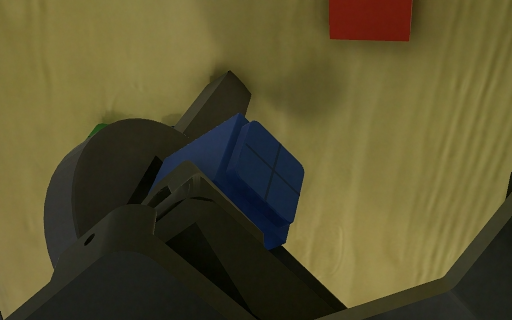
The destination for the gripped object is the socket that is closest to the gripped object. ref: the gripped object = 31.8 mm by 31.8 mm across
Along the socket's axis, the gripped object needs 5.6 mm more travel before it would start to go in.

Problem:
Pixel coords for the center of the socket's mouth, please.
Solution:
x=172, y=221

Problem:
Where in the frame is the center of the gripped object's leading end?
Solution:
x=183, y=217

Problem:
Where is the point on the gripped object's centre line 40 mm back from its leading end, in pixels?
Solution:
x=265, y=174

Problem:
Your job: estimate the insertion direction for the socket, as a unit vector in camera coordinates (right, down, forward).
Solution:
[-0.74, 0.39, 0.55]

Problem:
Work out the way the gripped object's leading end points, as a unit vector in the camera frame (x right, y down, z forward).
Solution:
[-0.72, 0.39, 0.58]

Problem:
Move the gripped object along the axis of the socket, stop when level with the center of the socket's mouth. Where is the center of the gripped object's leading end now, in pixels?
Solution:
x=172, y=222

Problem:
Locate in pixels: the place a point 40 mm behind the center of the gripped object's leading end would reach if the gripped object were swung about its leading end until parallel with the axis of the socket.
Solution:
x=268, y=174

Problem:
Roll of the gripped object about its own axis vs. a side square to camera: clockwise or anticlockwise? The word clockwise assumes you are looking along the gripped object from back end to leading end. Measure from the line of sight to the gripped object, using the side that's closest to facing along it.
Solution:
Anticlockwise

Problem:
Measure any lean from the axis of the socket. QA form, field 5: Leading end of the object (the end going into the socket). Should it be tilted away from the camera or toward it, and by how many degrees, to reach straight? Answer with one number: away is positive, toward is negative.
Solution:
-2°

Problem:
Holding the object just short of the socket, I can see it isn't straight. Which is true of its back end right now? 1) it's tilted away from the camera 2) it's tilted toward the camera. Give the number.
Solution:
2

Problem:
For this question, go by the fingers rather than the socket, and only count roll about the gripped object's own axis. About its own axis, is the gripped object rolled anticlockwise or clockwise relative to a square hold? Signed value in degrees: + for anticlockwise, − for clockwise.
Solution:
1

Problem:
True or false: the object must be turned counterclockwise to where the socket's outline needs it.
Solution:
False

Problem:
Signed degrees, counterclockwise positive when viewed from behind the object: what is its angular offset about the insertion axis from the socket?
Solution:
+4

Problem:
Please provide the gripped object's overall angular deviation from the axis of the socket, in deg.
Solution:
2°
